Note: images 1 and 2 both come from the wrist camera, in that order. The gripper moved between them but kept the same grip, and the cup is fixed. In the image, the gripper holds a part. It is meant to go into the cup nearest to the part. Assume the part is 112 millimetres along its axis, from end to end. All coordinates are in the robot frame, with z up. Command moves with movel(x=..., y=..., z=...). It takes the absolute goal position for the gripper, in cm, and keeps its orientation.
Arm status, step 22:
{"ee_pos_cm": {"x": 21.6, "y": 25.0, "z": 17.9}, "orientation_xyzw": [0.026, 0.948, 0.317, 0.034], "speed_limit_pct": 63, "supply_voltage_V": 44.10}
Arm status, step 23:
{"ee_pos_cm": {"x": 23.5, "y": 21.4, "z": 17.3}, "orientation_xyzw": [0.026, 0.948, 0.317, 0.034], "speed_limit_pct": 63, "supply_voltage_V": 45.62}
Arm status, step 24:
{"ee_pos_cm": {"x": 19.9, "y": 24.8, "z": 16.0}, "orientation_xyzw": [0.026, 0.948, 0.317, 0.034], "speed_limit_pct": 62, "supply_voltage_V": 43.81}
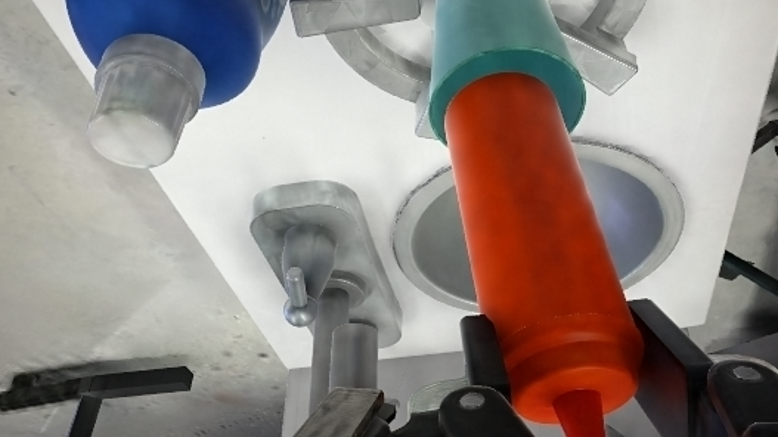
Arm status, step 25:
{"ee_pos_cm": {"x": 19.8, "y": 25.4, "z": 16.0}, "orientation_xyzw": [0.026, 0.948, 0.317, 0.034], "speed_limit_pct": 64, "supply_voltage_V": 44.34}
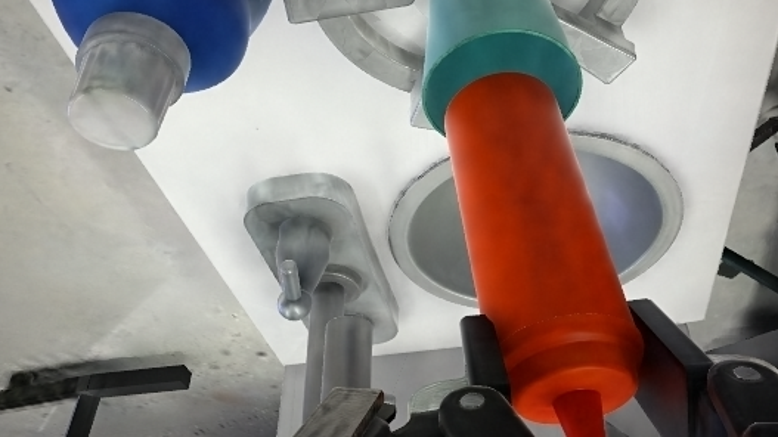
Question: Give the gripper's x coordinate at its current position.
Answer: 19.8
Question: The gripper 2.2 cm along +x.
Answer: movel(x=22.0, y=25.4, z=16.0)
